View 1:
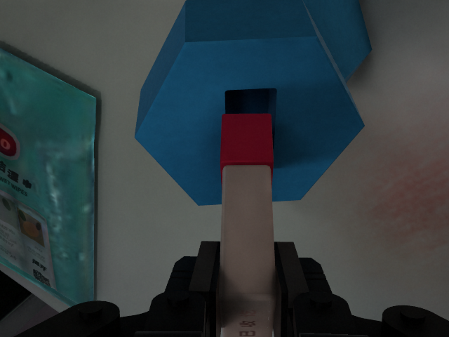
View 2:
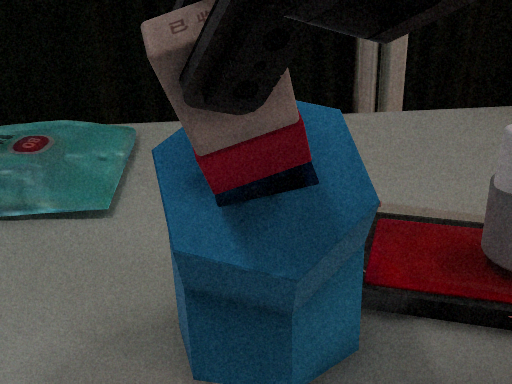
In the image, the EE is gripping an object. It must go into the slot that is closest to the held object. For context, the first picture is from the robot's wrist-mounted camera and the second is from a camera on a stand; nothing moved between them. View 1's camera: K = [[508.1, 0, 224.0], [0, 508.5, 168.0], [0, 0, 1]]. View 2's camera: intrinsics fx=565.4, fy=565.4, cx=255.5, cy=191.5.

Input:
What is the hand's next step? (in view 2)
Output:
Tilt the object's back end 12° right, pivoting on its leading end. Shift the object 2.1 mm right and 1.6 mm toward the camera. Then guide it straight in.

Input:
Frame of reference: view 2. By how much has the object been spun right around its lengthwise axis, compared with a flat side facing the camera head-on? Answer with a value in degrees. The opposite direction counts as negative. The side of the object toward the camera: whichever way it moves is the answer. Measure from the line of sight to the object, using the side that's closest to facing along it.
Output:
-1

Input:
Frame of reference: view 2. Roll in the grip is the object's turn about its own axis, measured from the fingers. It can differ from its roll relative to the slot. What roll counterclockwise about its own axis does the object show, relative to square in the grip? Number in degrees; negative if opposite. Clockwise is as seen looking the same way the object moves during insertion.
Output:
1
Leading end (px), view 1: (246, 147)
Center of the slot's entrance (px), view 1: (250, 132)
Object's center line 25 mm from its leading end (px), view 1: (246, 206)
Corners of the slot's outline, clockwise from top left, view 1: (224, 90), (277, 87), (272, 169), (226, 172)
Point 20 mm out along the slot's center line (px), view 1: (255, 168)
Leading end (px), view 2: (256, 160)
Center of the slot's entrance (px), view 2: (262, 174)
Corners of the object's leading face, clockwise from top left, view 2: (203, 159), (298, 126), (312, 161), (214, 195)
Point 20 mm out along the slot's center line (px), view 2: (263, 142)
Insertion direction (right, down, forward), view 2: [0.00, 0.51, 0.86]
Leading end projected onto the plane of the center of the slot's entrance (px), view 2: (256, 170)
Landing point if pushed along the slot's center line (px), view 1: (244, 136)

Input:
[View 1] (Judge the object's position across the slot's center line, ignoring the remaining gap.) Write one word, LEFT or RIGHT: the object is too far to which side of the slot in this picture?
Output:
LEFT
